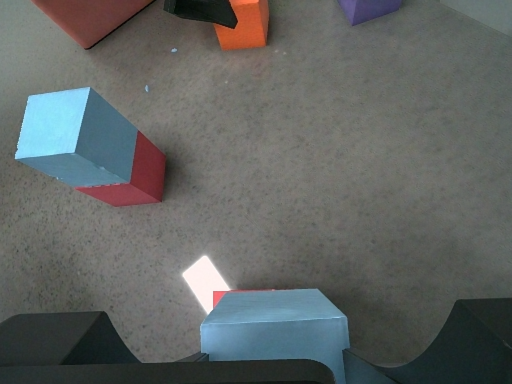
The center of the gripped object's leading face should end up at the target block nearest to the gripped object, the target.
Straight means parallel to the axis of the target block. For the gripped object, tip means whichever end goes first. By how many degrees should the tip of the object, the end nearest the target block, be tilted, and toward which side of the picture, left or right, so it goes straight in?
8.7° to the right
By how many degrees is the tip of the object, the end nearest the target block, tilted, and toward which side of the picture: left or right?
8.7° to the left
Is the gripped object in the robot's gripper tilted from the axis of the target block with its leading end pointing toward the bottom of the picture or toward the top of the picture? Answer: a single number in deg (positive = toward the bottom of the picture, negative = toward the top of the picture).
-10.8
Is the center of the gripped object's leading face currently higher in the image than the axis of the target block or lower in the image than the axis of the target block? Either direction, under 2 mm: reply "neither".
neither
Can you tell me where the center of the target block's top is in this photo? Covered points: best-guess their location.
(252, 335)
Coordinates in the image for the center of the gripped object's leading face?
(273, 339)
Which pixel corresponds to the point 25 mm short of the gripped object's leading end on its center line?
(274, 357)
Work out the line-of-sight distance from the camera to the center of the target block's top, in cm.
21.0 cm
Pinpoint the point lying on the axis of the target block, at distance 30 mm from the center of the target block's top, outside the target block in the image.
(242, 344)
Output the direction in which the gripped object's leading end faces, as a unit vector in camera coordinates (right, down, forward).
[0.03, 0.16, 0.99]
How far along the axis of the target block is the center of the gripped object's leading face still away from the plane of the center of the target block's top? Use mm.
Unclear when looking along the axis: probably 10 to 32 mm. A look from the side would settle it.
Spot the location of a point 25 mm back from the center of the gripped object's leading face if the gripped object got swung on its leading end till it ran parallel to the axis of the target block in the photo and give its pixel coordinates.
(267, 347)
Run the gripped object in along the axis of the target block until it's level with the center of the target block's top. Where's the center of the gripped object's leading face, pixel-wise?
(275, 335)
